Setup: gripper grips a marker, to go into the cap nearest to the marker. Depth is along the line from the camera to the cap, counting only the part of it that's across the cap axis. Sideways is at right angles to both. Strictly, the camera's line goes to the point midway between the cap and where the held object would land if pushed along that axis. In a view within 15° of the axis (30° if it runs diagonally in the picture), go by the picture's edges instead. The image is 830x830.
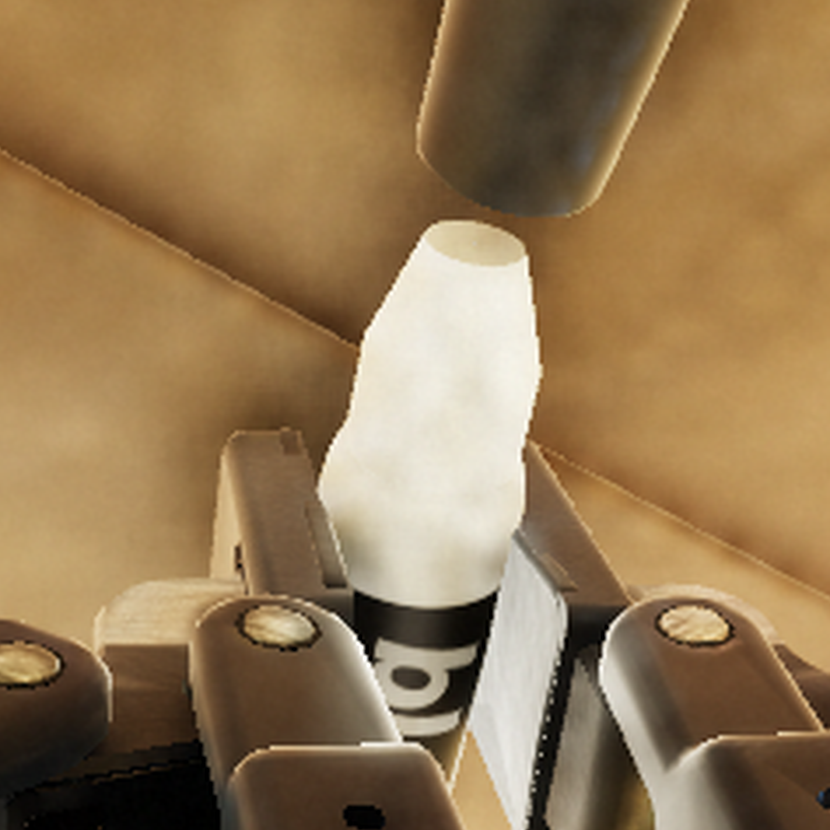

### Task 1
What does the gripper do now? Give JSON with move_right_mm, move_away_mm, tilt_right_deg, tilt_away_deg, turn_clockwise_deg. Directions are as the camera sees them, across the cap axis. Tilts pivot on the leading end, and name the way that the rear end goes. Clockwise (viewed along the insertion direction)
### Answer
{"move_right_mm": 0.4, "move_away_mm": 5.0, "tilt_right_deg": -7, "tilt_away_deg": 8, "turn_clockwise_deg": 0}
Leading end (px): (475, 243)
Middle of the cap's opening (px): (509, 160)
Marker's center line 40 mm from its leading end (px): (385, 651)
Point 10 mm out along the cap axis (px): (473, 262)
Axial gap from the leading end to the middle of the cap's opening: 5.1 mm
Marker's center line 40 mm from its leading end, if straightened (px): (344, 596)
